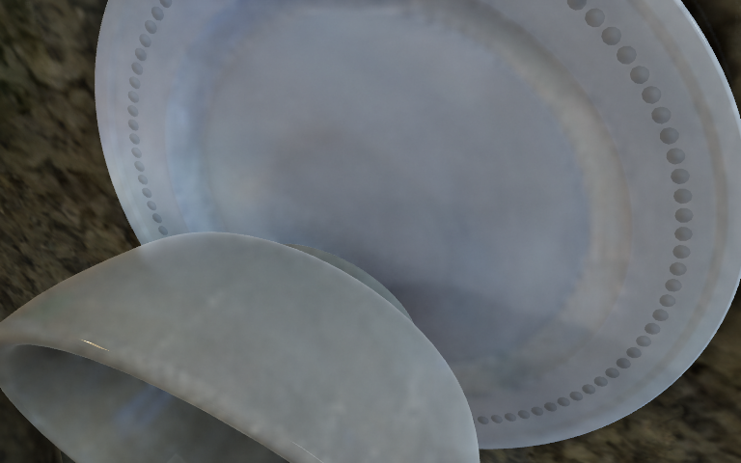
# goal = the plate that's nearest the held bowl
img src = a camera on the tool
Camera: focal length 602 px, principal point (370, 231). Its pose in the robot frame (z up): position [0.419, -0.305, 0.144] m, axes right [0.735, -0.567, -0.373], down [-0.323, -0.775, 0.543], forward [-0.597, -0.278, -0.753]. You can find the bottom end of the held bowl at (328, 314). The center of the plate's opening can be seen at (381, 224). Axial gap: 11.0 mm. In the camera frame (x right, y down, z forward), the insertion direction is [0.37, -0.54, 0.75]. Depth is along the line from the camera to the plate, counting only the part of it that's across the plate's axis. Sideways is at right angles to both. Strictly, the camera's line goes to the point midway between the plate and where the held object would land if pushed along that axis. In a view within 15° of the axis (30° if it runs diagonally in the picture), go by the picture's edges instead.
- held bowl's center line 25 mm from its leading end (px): (289, 380)
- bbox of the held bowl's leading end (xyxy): [243, 241, 420, 376]
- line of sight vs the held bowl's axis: 60°
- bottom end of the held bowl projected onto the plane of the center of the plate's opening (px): (343, 292)
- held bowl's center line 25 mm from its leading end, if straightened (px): (290, 372)

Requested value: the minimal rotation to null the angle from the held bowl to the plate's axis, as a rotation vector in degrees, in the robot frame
[-6, 8, 0]

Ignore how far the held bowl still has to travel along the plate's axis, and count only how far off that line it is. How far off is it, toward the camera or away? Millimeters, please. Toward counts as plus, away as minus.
-33 mm

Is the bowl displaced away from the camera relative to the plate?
Yes

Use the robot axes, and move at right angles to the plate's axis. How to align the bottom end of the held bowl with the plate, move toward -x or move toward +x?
+x

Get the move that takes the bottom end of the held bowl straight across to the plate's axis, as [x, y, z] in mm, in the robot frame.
[28.8, 16.1, 0.0]

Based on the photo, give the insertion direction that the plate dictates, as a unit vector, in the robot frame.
[0.00, 0.00, -1.00]

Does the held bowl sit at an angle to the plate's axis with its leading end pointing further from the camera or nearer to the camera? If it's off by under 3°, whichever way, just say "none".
nearer
